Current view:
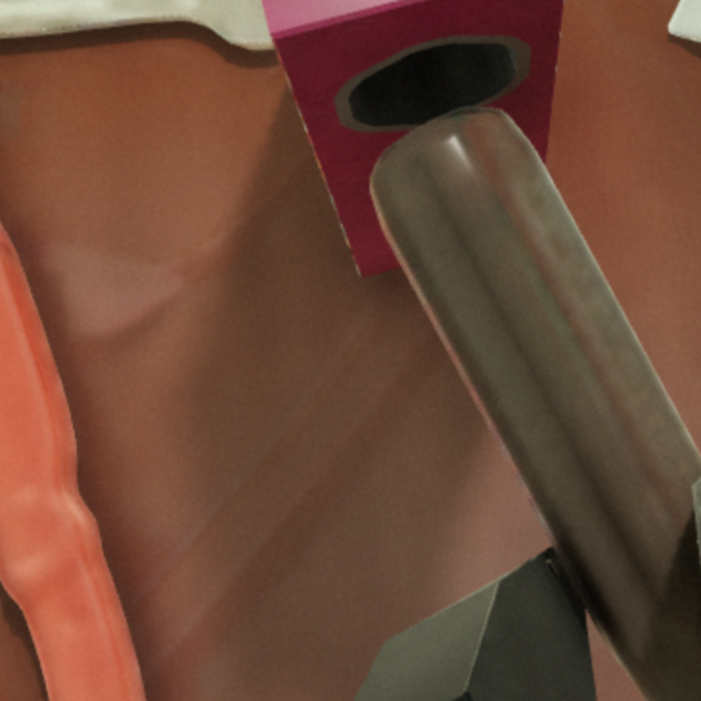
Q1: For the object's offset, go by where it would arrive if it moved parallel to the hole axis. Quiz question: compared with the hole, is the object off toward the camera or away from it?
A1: Toward it
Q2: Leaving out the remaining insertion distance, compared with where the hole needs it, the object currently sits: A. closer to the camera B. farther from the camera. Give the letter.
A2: A
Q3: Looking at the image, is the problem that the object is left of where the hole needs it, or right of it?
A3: It's left of it.
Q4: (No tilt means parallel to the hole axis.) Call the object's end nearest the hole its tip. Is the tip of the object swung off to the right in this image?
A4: No.
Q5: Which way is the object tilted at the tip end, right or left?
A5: Left
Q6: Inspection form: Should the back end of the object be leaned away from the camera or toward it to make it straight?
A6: The back end should be leaned 15° toward the camera.
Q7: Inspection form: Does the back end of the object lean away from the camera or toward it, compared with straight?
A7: The back end leans 15° away from the camera.
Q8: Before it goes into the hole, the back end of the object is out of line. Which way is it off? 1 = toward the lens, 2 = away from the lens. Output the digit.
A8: 2
